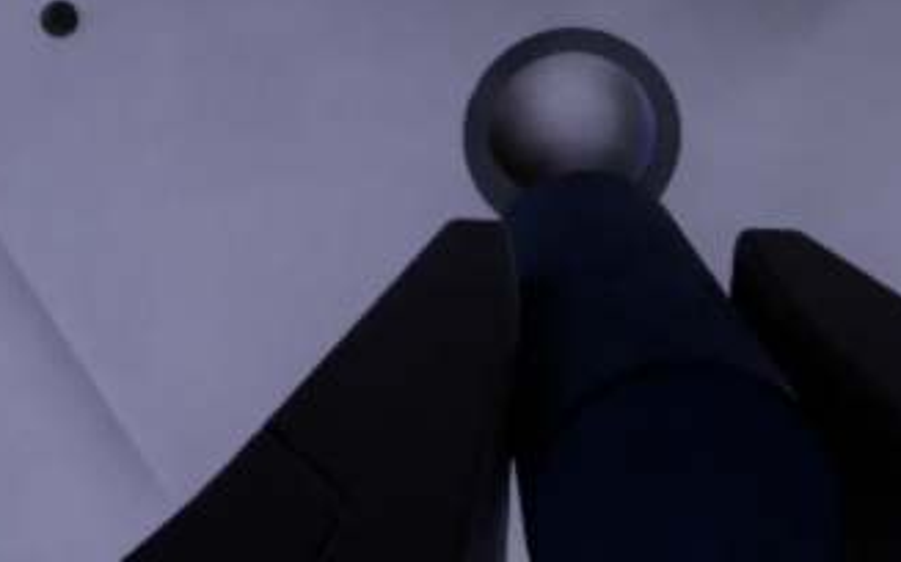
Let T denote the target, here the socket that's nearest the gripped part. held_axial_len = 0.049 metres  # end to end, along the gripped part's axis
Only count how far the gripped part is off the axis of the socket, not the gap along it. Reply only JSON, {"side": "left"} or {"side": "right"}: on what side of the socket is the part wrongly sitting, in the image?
{"side": "left"}

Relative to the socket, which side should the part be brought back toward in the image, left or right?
Right

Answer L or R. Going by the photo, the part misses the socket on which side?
L

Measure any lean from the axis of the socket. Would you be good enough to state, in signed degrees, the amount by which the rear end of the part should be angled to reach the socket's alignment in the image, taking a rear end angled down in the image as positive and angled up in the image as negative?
+3°

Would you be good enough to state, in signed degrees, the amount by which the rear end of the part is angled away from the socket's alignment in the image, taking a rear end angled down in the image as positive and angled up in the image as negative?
-3°

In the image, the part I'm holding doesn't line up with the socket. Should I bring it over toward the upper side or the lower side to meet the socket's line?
upper

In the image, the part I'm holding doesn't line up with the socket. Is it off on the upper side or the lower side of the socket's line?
lower
